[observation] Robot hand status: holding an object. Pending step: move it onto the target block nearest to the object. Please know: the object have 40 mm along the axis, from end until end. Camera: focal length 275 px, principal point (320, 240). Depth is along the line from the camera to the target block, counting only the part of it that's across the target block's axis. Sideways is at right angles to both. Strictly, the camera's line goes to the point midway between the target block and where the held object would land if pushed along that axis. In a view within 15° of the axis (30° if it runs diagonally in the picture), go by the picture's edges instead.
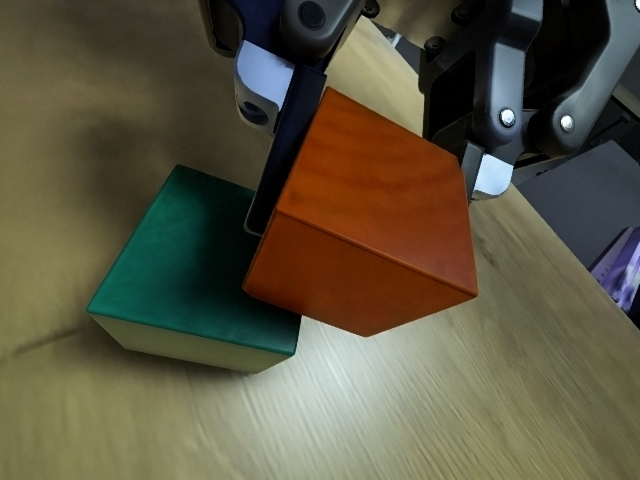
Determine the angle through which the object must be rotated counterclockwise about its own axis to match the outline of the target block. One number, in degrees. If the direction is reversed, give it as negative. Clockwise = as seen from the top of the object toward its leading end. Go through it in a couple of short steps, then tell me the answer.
Across its leading end, its midline runs from (263, 235) to (373, 280)
Matched to the target block, that would run from (261, 240) to (373, 275)
So it's rolled about 5° clockwise
Answer: 5
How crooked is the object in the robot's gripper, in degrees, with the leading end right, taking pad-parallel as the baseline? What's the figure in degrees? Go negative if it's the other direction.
-1
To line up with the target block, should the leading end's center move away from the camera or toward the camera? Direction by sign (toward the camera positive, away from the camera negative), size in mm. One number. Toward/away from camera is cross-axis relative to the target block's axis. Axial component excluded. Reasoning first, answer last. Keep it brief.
Leading end at (320, 258), target block at (230, 249)
Gap along the axis ≈ 2.9 mm
Pushed straight on, it lands at (317, 262)
Its miss has a component of 30.1 px away from the camera
Scale that way ≈ 2.84 px/mm
Offset = 30.1 / 2.84 = 10.6 mm
Answer: 10.6
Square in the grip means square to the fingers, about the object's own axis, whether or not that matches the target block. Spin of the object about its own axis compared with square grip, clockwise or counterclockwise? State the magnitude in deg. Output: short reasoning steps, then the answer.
Across its leading end, its midline runs from (263, 235) to (373, 280)
Square in the fingers, that would run from (261, 240) to (373, 275)
So it's rolled about 6° clockwise
Answer: 6° clockwise
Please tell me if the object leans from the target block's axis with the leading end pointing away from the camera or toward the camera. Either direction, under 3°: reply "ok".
ok
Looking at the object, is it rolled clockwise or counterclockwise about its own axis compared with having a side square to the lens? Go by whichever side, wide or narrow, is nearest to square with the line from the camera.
counterclockwise
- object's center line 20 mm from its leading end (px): (349, 226)
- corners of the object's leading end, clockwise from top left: (282, 191), (378, 234), (366, 339), (238, 293)
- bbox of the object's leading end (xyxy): [238, 191, 378, 339]
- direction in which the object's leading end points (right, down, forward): [-0.37, 0.47, 0.80]
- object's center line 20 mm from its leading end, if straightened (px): (349, 225)
